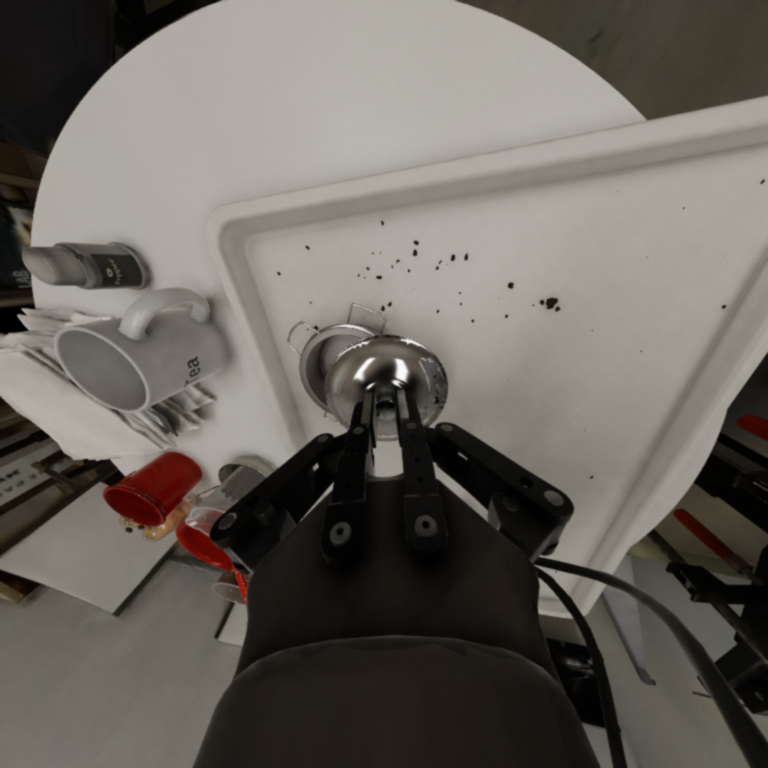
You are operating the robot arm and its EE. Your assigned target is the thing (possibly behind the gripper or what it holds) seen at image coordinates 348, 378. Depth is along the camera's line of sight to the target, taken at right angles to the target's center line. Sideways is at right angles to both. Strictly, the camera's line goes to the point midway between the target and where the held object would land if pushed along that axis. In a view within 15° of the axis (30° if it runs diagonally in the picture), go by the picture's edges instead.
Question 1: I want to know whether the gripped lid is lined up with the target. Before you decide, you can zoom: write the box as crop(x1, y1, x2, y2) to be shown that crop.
crop(160, 250, 520, 610)
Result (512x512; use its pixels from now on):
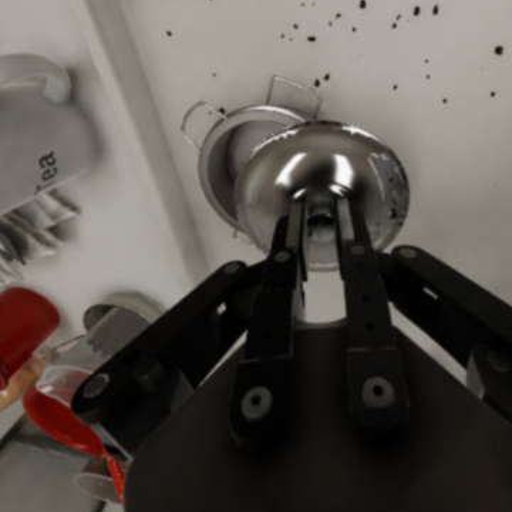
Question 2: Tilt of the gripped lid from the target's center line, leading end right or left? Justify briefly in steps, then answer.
Leading end at (321, 205)
20 mm back along its center line: (322, 226)
If it were straight, that would be at (316, 225)
The difference has a component of 5.3 px right
At about 1.99 px/mm, that's 5.3 / 1.99 = 2.7 mm
Its tail end leans asin(2.7 / 20) = 8° that way, so its leading end points left
Answer: left
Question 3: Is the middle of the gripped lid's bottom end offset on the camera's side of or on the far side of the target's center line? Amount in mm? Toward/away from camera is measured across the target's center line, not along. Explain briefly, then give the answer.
Leading end at (321, 205), target at (267, 183)
Gap along the axis ≈ 34.3 mm
Pushed straight on, it lands at (328, 179)
Its miss has a component of 28.7 px towards the camera
Scale that way ≈ 1.33 px/mm
Offset = 28.7 / 1.33 = 21.6 mm
Answer: camera's side, 21.6 mm
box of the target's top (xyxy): [197, 109, 340, 242]
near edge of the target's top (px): (294, 117)
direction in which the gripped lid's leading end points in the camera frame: [0.00, -0.48, 0.88]
